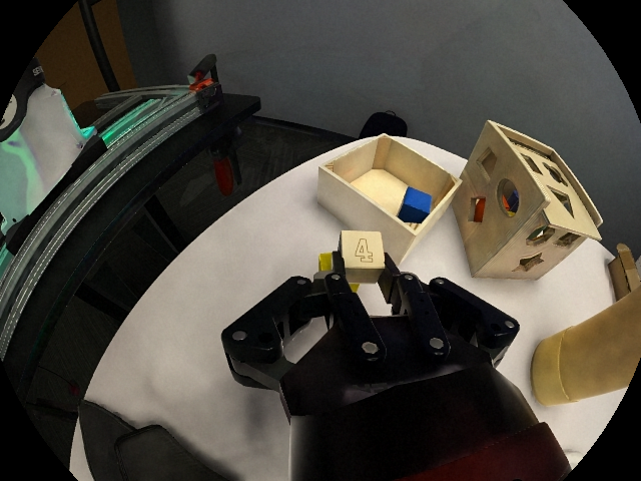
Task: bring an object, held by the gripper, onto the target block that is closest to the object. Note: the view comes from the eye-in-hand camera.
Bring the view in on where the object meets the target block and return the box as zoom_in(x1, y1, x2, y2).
zoom_in(300, 230, 420, 350)
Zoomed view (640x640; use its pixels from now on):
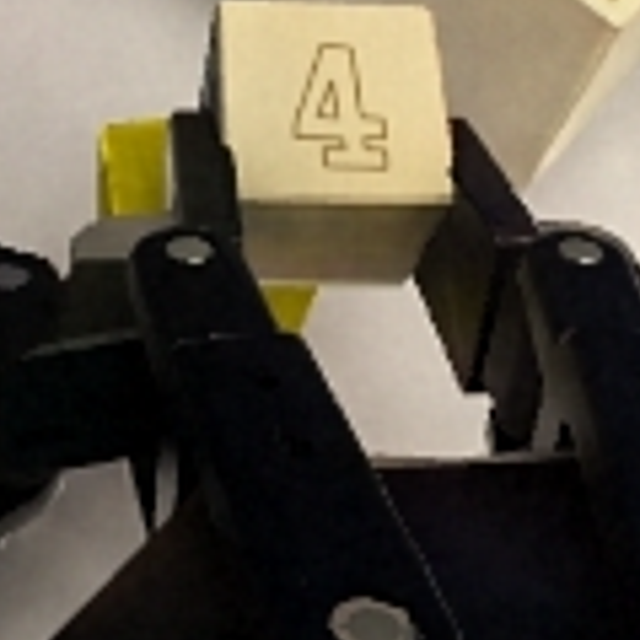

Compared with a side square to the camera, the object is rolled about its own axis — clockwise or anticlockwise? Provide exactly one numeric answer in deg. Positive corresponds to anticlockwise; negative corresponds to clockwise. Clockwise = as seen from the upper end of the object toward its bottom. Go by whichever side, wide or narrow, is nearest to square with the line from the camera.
21.2

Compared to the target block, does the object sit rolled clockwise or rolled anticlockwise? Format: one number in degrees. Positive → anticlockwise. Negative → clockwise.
-8.6
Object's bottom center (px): (299, 195)
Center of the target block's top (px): (211, 196)
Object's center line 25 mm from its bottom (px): (330, 109)
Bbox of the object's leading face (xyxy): [197, 105, 407, 289]
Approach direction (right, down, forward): [-0.03, 0.57, 0.82]
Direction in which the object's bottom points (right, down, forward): [-0.03, 0.54, 0.84]
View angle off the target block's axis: 29.0°
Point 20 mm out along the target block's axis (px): (226, 126)
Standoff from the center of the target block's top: 5.6 mm
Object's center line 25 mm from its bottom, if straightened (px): (329, 103)
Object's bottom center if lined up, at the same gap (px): (215, 178)
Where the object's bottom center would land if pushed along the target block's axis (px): (294, 213)
